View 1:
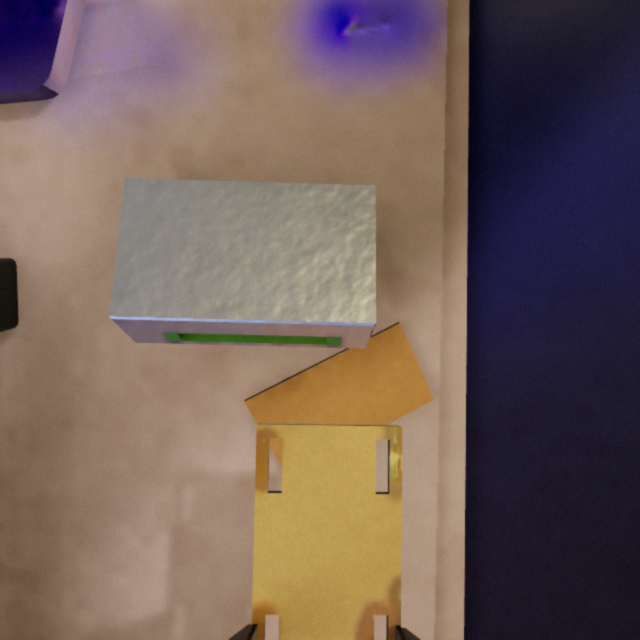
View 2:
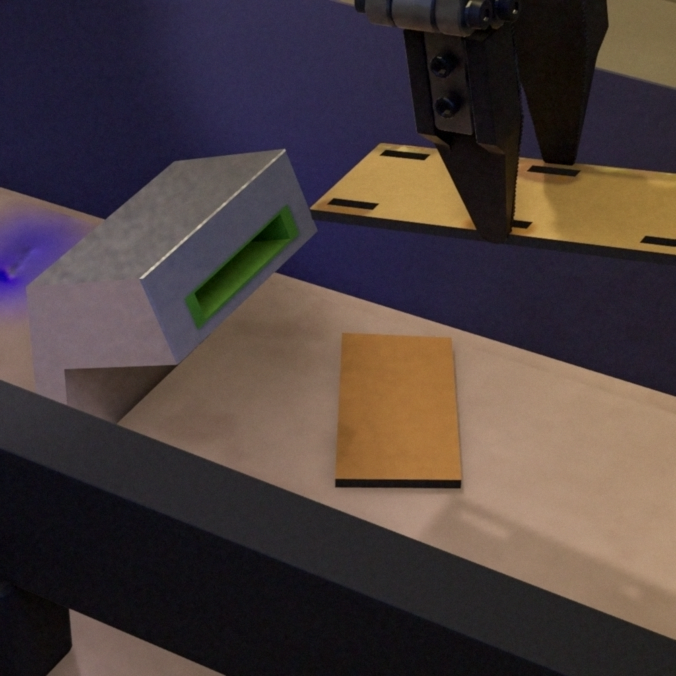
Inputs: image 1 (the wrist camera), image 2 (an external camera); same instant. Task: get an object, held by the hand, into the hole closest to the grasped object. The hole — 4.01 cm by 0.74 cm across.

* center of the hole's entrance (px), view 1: (253, 339)
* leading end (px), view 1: (329, 424)
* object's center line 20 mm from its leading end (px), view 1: (328, 507)
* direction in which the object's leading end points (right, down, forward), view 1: [0.02, -1.00, 0.08]
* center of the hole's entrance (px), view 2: (243, 265)
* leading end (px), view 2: (346, 180)
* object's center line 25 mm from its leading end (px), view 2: (433, 190)
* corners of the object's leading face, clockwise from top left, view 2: (309, 209), (380, 142), (382, 153), (311, 219)
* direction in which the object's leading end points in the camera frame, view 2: [-0.85, -0.13, 0.51]
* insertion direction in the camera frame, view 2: [-0.79, 0.04, 0.61]
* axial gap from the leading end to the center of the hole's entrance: 24.2 mm
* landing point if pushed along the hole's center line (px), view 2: (271, 188)
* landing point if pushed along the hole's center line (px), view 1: (331, 330)

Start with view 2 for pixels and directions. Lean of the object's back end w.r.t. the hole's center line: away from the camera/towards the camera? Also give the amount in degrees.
6° away

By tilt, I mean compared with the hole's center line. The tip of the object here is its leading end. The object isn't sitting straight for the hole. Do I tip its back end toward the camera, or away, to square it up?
Toward

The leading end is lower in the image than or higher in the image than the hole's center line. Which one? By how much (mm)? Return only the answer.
18.9 mm higher

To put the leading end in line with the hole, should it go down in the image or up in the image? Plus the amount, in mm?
18.9 mm down

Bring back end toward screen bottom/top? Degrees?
Toward screen top, 10°

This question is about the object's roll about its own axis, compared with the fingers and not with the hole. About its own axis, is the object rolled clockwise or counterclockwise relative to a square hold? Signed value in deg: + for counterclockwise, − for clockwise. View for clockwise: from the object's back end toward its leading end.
-2

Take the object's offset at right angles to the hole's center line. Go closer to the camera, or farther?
Closer.

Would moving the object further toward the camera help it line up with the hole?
Yes

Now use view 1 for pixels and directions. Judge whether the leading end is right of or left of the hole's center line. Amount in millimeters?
20.4 mm right

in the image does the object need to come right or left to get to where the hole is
left

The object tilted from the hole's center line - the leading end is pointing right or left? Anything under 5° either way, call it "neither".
neither
